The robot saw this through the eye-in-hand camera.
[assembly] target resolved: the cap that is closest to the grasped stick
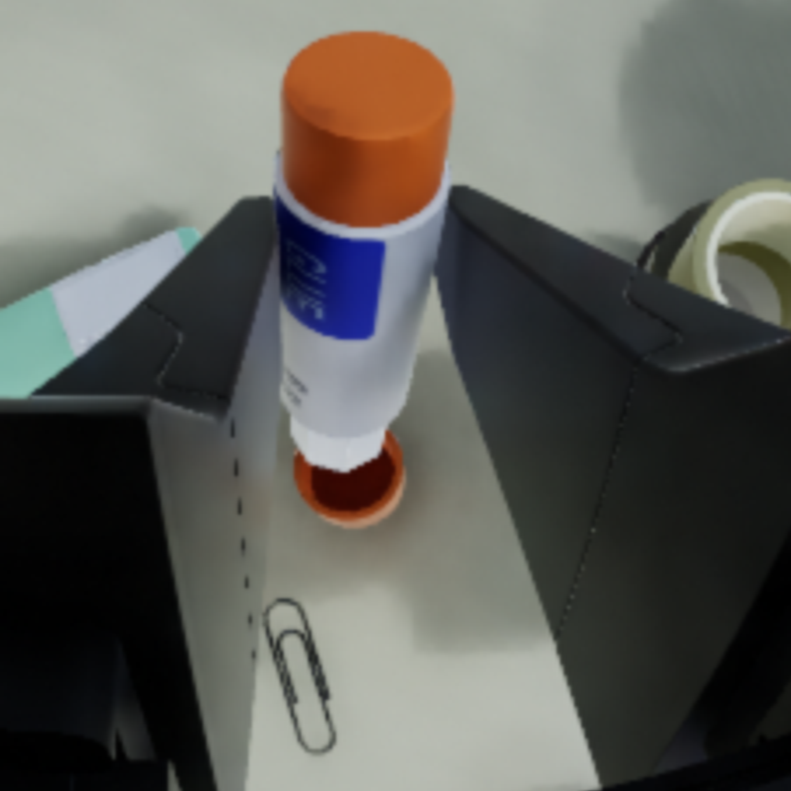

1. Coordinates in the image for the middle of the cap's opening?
[348, 466]
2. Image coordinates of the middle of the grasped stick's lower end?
[339, 428]
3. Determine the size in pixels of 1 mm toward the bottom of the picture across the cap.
5.0
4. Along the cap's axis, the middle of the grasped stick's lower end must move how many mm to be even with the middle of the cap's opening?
Hard to tell when looking along the axis: probably 15 to 33 mm. A look from the side would settle it.
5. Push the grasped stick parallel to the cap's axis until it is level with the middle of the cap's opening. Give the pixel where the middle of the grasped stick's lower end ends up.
[347, 447]
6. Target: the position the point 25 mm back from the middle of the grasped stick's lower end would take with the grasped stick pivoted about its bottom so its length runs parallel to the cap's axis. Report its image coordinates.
[324, 396]
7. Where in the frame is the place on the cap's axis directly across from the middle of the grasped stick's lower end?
[339, 449]
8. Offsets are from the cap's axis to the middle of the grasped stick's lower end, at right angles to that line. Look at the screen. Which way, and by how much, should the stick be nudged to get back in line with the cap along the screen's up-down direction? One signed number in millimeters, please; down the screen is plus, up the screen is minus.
+3.8 mm
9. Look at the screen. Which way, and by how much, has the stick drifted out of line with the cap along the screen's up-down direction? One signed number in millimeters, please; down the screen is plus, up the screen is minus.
-3.8 mm
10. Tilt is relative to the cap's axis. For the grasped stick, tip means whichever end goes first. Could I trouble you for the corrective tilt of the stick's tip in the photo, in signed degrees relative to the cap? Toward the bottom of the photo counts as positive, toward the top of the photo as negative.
-15°
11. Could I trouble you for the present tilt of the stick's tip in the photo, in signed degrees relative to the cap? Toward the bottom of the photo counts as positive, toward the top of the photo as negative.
+15°
